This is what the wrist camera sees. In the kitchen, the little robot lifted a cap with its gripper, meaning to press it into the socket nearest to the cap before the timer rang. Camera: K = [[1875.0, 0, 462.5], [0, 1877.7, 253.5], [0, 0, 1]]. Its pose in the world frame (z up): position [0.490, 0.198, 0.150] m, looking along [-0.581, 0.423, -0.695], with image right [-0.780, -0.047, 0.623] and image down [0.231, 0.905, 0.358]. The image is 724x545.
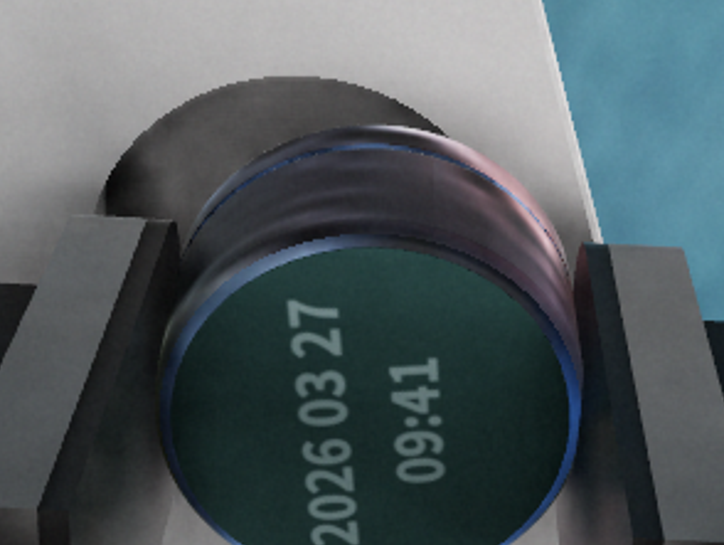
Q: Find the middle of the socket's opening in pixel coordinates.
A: (297, 269)
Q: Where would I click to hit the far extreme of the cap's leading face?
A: (365, 470)
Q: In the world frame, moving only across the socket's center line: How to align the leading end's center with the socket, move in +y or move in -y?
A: -y
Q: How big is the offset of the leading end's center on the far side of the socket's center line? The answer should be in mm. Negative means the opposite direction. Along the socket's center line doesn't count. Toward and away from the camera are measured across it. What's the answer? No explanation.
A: 1.6
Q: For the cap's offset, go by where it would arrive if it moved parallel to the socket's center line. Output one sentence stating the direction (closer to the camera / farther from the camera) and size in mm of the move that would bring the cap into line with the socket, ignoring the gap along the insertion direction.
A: Move it 1.6 mm closer to the camera.
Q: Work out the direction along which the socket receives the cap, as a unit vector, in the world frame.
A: [-0.59, -0.04, -0.81]
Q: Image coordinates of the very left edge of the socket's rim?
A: (88, 261)
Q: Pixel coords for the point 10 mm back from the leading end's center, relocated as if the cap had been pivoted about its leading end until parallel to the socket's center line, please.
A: (373, 377)
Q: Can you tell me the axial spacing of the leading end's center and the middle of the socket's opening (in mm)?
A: 2.1 mm
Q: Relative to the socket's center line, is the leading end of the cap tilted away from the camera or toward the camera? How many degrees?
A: Toward, 0.5 degrees
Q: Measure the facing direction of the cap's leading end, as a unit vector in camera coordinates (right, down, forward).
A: [-0.03, -0.47, 0.88]
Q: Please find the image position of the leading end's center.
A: (373, 305)
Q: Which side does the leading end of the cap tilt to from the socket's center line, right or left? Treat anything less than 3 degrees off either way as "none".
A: none
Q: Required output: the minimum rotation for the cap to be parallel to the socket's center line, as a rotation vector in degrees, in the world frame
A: [0, -1, 0]
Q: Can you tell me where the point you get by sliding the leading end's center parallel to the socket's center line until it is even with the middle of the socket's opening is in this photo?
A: (373, 291)
